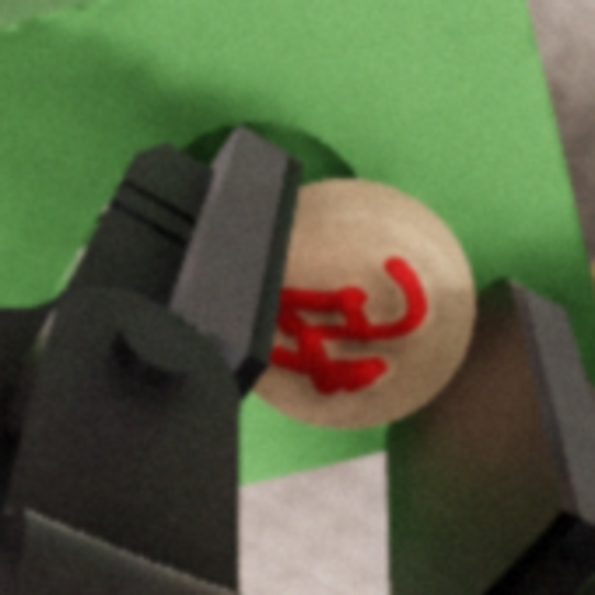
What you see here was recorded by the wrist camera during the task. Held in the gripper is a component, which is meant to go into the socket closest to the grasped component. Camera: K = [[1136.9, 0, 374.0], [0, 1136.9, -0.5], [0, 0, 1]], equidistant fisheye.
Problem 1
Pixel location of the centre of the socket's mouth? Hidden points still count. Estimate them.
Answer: x=259, y=225
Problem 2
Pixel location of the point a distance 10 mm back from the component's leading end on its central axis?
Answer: x=346, y=329
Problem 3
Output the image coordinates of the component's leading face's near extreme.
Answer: x=345, y=173
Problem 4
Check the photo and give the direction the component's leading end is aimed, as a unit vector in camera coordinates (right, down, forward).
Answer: [-0.03, -0.20, 0.98]
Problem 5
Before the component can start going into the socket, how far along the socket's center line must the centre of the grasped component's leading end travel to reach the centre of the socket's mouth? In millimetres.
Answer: 18.0 mm
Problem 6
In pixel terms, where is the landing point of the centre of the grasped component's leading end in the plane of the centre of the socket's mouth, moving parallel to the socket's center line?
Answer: x=338, y=207
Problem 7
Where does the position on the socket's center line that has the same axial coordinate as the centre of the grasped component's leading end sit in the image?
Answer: x=254, y=302
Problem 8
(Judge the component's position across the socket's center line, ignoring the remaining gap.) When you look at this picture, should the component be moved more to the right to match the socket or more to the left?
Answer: left
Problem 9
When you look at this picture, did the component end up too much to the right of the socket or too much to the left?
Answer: right
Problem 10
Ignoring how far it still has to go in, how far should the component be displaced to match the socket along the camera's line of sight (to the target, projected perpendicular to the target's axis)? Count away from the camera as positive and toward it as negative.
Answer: +2.2 mm
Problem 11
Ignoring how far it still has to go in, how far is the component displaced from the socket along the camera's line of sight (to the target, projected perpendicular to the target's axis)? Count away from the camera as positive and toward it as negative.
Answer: -2.2 mm
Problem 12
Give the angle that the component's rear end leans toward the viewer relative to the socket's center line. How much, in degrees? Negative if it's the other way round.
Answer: 3.1
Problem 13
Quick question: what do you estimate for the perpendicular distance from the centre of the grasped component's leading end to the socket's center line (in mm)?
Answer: 9.4 mm
